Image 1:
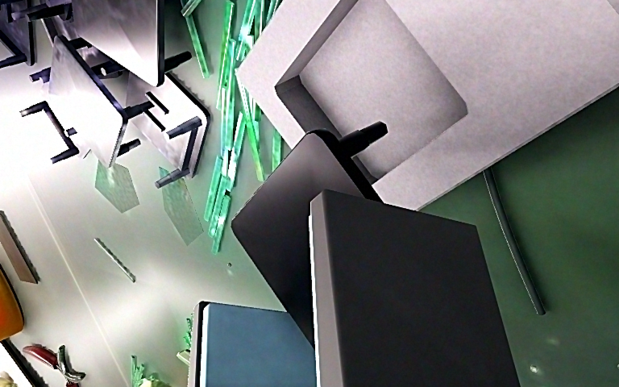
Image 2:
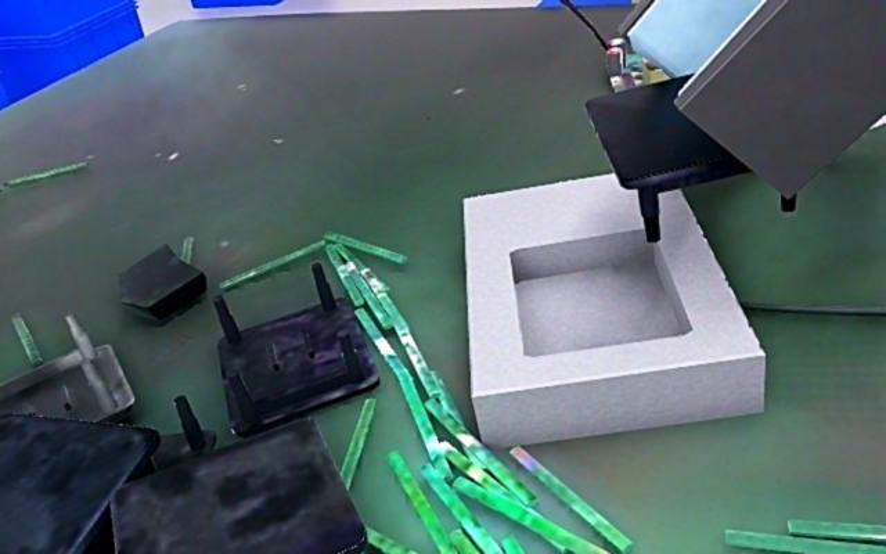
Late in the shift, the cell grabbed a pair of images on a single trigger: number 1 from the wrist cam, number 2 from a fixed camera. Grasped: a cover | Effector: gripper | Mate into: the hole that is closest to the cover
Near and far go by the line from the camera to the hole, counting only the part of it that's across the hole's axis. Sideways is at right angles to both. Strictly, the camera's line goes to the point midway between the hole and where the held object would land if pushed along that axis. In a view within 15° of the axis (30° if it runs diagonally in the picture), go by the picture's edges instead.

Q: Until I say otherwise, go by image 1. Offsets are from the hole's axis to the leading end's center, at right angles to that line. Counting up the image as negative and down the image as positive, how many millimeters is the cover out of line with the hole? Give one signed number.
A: +26 mm

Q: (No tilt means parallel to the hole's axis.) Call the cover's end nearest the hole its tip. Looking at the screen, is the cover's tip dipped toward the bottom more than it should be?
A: Yes

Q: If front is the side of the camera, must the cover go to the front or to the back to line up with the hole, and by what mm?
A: To the back, 3 mm.

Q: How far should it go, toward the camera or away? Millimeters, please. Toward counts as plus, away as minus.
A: -3 mm

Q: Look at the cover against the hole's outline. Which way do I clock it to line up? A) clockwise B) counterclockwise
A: A
